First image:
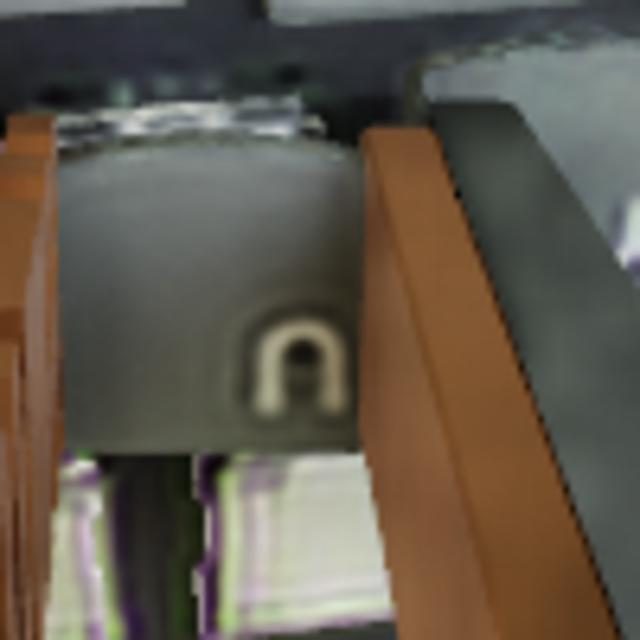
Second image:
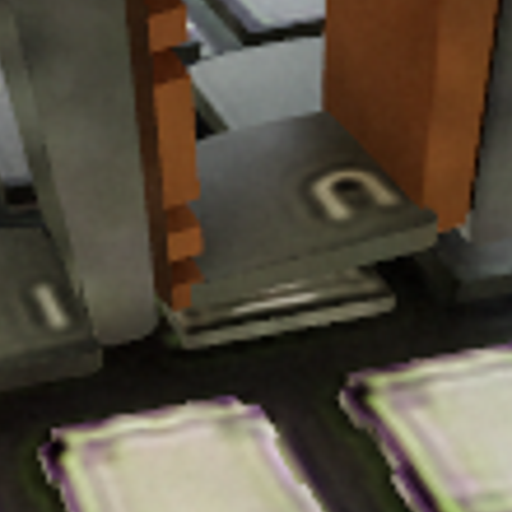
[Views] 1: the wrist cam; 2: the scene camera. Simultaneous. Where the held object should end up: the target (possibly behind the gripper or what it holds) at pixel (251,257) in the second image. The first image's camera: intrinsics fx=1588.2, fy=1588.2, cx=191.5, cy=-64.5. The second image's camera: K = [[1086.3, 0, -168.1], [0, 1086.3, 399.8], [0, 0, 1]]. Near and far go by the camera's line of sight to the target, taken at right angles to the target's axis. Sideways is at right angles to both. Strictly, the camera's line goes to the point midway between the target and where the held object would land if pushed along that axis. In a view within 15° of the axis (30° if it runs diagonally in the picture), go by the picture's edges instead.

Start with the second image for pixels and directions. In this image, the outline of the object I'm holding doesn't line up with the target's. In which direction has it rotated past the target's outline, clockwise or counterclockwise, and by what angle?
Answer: Clockwise, 2°.
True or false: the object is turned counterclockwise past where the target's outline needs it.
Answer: False
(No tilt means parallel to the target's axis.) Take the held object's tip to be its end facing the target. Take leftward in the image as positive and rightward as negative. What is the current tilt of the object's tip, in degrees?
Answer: -7°
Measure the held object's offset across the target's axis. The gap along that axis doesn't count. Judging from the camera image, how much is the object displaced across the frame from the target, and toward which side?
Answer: 0.6 mm toward the right
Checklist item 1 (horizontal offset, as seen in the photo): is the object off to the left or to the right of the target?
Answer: Right
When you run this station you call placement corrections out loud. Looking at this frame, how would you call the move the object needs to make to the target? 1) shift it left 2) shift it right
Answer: 1
